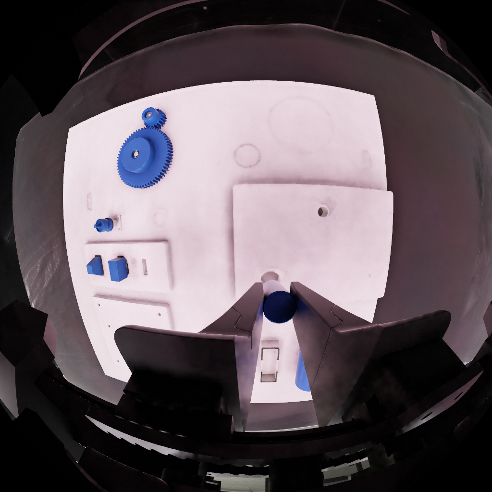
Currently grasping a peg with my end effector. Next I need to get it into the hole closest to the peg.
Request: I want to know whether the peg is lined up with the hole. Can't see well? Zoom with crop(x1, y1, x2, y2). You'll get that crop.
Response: crop(240, 230, 380, 370)
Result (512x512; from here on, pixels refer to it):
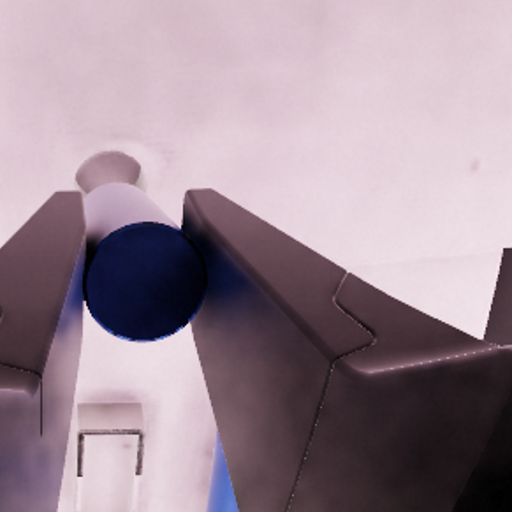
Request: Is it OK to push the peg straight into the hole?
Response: No. Swing the peg's rear end 3° to the left and 13° away from the viewer, pivoting on its leading end. Shift the peg 4 mm away from the viewer. Then slide it straight in.
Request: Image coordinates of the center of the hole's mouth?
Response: (110, 185)
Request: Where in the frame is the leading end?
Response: (116, 222)
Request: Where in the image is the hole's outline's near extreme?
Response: (103, 151)
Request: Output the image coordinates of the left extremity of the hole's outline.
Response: (74, 192)
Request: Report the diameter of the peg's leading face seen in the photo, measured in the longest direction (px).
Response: 83 px
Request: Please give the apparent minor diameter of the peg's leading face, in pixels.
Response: 80 px
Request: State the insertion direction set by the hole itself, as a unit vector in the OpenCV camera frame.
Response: [0.05, -0.17, 0.98]
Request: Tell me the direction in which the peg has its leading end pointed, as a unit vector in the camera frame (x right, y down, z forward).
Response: [0.05, 0.07, 1.00]
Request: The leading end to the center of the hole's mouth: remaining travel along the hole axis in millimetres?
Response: 32 mm
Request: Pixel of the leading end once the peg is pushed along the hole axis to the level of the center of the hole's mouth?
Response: (107, 170)
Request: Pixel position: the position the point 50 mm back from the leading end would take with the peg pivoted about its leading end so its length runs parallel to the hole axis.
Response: (141, 367)
